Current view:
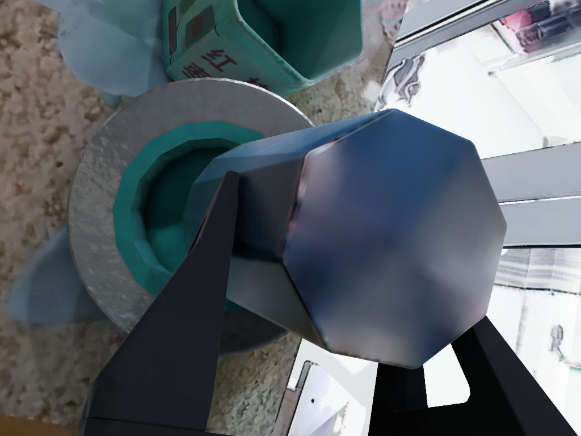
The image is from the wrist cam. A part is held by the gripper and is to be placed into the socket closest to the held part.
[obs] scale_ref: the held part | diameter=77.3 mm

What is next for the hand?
Tilt the part's tail end 14° left, pivoting on its leading end. Shift the part 25.8 mm left and 3.0 mm up in the image. Then guide it straight in.
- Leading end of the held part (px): (265, 224)
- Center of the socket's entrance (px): (212, 217)
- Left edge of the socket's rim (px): (129, 217)
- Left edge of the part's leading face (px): (181, 224)
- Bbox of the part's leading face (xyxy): [182, 142, 338, 304]
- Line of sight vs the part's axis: 17°
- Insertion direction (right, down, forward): [-0.10, 0.00, 0.99]
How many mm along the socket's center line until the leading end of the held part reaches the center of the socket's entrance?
Hard to tell from nearly end-on: about 5 to 29 mm. A side view would settle it.
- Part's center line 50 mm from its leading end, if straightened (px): (271, 226)
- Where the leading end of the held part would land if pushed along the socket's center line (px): (264, 223)
